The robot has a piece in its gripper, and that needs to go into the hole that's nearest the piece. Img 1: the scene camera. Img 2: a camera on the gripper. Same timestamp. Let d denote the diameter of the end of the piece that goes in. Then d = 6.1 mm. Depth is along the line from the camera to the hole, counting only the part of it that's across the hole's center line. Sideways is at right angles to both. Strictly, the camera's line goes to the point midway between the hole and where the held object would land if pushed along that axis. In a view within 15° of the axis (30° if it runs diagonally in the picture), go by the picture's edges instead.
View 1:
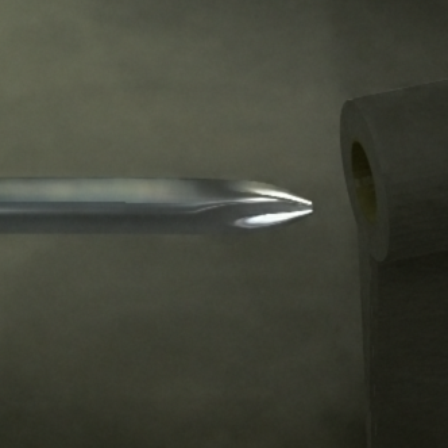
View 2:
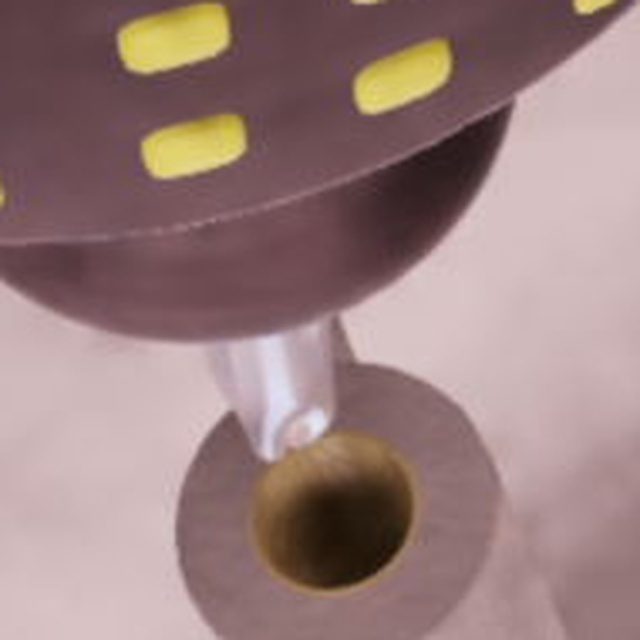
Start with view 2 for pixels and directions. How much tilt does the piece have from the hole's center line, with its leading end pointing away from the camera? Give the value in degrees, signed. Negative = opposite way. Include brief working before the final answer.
Leading end at (285,441)
30 mm back along its center line: (241,205)
If it were straight, that would be at (122,148)
The difference has a component of 99.9 px toward the camera
At about 18.95 px/mm, that's 99.9 / 18.95 = 5.3 mm
Its rear end leans asin(5.3 / 30) = 10° that way, so its leading end points away from the camera
Answer: 10

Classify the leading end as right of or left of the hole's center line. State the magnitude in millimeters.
0.4 mm left

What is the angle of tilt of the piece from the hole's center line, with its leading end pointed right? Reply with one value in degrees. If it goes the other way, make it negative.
-6
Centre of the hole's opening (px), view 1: (363,181)
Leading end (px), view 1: (311,207)
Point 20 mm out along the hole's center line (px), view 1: (182,218)
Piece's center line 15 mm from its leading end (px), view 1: (173,206)
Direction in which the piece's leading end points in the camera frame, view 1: [1.00, 0.01, 0.06]
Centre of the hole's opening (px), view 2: (332,510)
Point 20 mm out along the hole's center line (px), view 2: (239,340)
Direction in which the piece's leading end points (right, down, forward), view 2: [0.09, 0.53, 0.84]
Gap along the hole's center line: 6.1 mm
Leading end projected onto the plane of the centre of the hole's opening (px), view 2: (312,489)
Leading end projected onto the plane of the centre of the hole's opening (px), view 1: (365,196)
